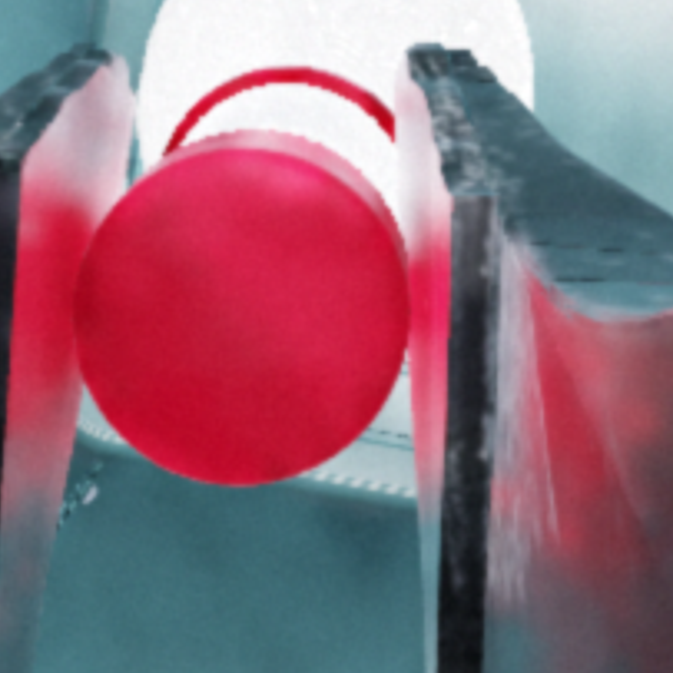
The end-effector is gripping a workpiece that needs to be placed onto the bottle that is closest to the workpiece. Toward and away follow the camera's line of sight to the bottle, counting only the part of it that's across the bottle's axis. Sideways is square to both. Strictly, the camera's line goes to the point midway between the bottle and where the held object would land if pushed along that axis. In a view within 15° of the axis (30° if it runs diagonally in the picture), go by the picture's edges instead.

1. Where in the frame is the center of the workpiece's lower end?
[253, 284]

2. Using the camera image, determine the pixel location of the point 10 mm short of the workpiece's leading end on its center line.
[243, 310]

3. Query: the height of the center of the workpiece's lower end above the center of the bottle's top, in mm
8

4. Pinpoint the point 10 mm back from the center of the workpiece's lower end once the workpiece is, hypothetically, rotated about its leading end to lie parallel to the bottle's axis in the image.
[237, 321]

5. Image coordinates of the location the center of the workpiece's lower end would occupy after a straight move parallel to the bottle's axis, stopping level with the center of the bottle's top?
[264, 259]

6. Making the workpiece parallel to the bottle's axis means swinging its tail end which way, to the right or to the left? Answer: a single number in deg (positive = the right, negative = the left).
-1

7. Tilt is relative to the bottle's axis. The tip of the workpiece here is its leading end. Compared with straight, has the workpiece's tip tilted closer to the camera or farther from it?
Farther from the camera.

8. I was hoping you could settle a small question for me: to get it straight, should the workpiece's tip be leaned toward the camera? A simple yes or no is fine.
Yes

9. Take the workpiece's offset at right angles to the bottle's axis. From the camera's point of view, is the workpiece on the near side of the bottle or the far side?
The far side.

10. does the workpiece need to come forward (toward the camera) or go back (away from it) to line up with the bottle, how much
forward, 3 mm
